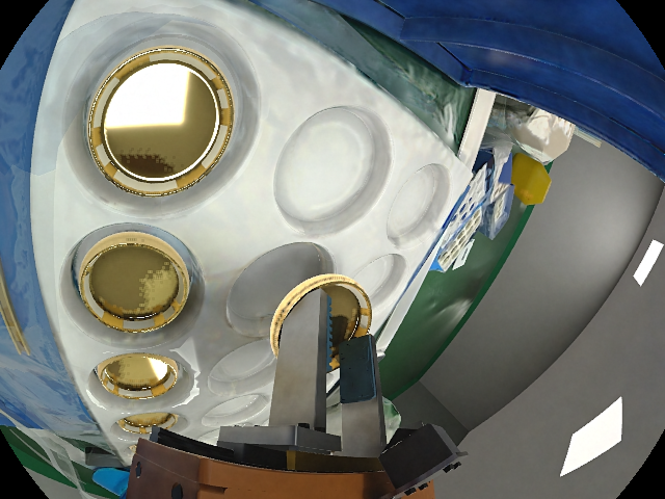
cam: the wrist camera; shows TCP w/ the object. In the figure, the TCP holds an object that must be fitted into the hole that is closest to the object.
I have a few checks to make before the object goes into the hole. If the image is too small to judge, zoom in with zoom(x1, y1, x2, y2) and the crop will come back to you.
zoom(180, 140, 430, 390)
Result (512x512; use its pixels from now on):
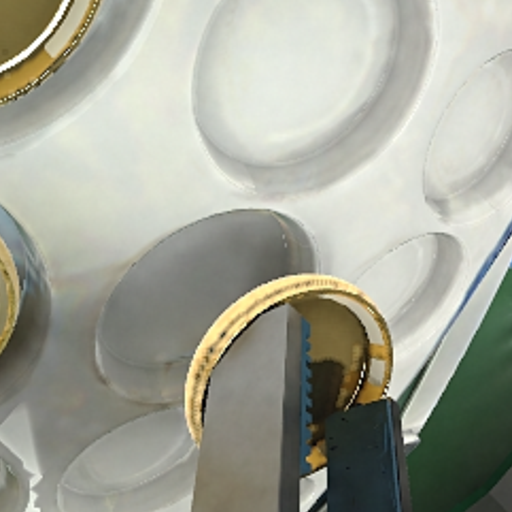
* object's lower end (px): (287, 377)
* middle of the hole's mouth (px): (216, 317)
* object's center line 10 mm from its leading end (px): (304, 393)
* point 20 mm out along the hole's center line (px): (245, 358)
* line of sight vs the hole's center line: 52°
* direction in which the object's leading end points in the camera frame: [-0.52, -0.22, 0.82]
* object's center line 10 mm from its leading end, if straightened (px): (306, 401)
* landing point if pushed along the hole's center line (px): (232, 305)
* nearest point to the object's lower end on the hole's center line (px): (269, 391)
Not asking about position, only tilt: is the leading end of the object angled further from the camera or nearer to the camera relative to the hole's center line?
further
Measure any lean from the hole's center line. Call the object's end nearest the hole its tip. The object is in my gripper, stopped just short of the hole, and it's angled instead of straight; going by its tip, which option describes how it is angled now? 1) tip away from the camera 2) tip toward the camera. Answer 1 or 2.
1
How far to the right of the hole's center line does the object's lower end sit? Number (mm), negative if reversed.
6.9
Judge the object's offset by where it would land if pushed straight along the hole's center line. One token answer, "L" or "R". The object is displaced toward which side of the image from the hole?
R
